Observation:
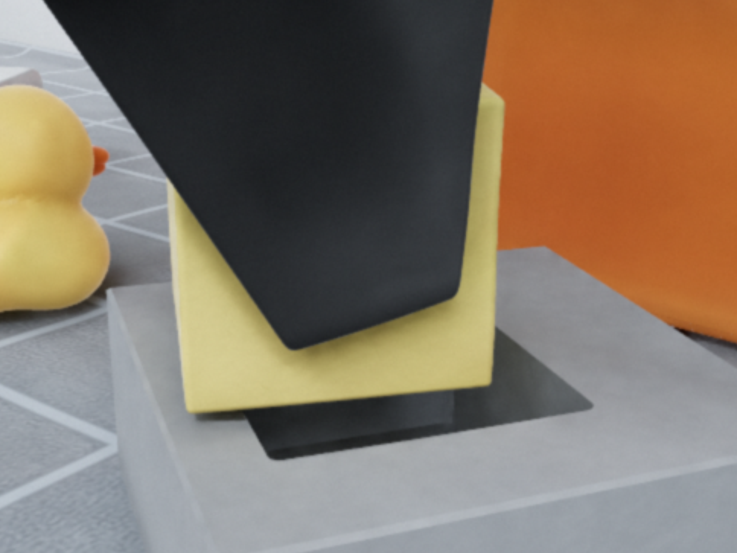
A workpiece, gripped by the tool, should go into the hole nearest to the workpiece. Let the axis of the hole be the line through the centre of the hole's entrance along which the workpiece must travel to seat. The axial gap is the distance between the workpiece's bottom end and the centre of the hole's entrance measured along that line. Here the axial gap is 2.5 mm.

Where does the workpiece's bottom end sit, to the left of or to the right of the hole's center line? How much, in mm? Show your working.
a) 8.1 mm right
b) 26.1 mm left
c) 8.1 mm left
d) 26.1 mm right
Lower end at (321, 339), hole at (384, 364)
Gap along the axis ≈ 2.5 mm
Pushed straight in, it lands at (321, 357)
Its miss has a component of 63.2 px to the left
Scale that way ≈ 7.82 px/mm
Offset = 63.2 / 7.82 = 8.1 mm
Final answer: c
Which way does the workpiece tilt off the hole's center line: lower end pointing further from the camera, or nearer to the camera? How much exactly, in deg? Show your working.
If it were straight, the workpiece would be seen about 67° from end-on
It's seen about 64° from end-on
Its top leans 67 - 64 = 3° nearer to the camera, so its lower end points further from the camera
Final answer: further, 3 deg
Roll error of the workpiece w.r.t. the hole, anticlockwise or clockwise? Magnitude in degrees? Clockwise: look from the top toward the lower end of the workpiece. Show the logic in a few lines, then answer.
Across its lower end, its midline runs from (179, 350) to (453, 328)
Matched to the hole, that would run from (181, 359) to (447, 320)
So it's rolled about 8° clockwise
Final answer: clockwise, 8 deg
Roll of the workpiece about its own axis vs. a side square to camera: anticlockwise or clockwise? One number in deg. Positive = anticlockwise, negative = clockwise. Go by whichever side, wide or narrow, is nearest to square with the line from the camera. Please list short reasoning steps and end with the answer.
Across its lower end, its midline runs from (179, 350) to (453, 328)
Square to the camera, that would run from (180, 340) to (457, 337)
So it's rolled about 9° anticlockwise
Final answer: 9
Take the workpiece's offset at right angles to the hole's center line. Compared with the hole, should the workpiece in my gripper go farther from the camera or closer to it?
It should go closer to the camera.
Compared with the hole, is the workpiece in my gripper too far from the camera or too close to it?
It's too far from the camera.
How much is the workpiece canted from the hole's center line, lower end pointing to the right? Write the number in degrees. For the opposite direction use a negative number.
1
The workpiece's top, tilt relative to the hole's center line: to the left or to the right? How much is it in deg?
left, 1 deg
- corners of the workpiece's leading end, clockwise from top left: (173, 296), (421, 280), (492, 388), (186, 418)
